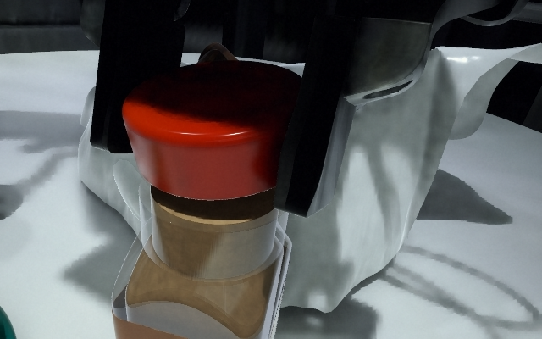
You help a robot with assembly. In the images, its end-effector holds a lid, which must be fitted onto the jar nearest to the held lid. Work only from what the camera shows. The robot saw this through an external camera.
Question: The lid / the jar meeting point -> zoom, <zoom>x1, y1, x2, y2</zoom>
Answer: <zoom>110, 20, 380, 290</zoom>
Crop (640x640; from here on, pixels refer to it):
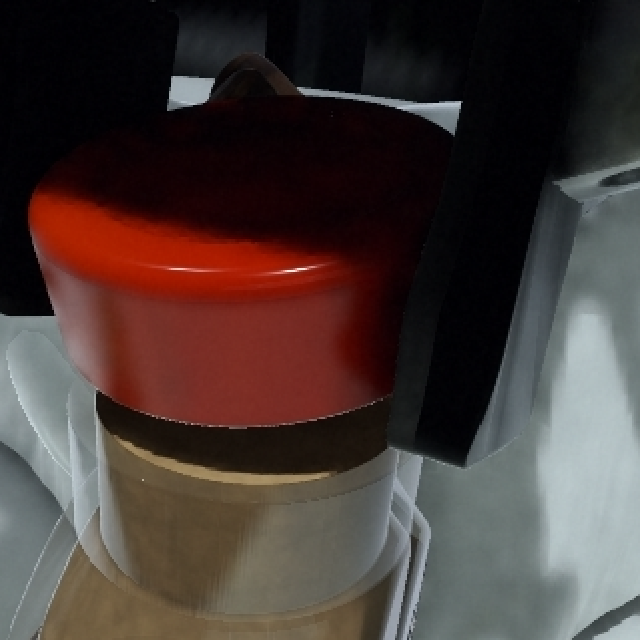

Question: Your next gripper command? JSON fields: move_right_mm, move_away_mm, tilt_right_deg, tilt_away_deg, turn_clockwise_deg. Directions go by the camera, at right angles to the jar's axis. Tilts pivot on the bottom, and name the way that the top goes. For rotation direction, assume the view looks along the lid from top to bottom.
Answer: {"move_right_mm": -1.4, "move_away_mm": -5.9, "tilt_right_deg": 10, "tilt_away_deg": 8, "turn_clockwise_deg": 0}

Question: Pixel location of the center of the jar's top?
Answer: (255, 391)

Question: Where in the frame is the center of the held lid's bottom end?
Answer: (273, 295)

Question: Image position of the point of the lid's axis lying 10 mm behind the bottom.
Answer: (263, 212)

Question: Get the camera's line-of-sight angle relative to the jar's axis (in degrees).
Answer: 59

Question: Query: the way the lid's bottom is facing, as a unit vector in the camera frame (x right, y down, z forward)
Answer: [0.03, 0.80, 0.60]

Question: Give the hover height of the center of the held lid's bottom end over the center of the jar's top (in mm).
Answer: 9

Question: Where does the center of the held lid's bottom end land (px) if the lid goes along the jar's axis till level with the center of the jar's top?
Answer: (269, 365)

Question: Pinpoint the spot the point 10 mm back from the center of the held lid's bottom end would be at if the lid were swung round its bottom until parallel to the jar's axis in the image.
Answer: (279, 207)
